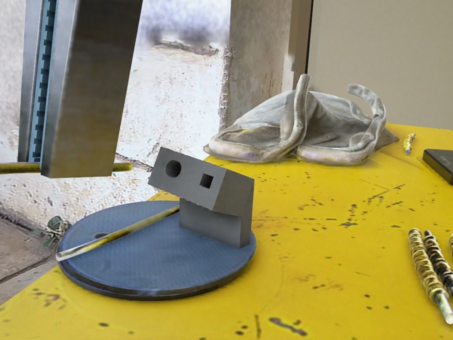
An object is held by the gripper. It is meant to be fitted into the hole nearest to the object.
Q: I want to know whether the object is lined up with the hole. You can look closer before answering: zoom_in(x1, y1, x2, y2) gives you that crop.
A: zoom_in(90, 140, 200, 250)
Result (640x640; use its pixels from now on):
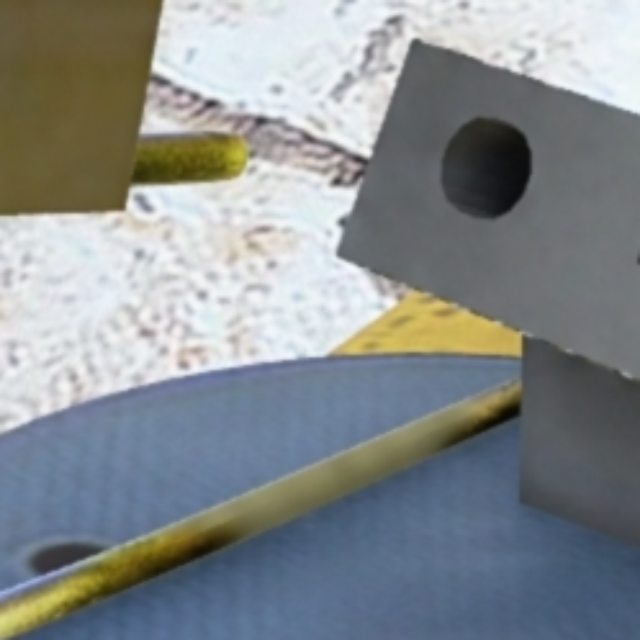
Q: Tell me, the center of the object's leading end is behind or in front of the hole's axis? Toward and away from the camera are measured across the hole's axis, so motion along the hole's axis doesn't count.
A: behind
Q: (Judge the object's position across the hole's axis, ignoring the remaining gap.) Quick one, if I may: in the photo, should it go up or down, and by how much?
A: Up, 4.0 mm
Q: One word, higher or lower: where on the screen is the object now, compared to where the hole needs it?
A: lower
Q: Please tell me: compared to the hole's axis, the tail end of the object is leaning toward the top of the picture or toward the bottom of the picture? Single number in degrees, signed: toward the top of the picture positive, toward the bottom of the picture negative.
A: -12
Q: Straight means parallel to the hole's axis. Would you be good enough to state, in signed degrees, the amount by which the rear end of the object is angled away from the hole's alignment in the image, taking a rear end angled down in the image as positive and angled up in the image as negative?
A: +12°
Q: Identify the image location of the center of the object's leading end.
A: (234,154)
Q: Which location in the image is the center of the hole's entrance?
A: (485,168)
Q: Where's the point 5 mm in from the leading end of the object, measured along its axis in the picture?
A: (178,155)
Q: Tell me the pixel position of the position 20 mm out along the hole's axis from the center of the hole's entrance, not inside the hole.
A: (304,111)
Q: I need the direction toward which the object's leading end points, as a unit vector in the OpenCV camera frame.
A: [0.54, -0.02, 0.84]
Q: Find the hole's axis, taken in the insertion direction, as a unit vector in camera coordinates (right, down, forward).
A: [0.49, 0.18, 0.85]
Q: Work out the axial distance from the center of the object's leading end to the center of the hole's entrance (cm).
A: 2.03
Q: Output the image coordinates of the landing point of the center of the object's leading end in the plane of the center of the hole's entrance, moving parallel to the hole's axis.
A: (423,207)
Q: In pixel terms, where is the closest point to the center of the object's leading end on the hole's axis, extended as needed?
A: (301,110)
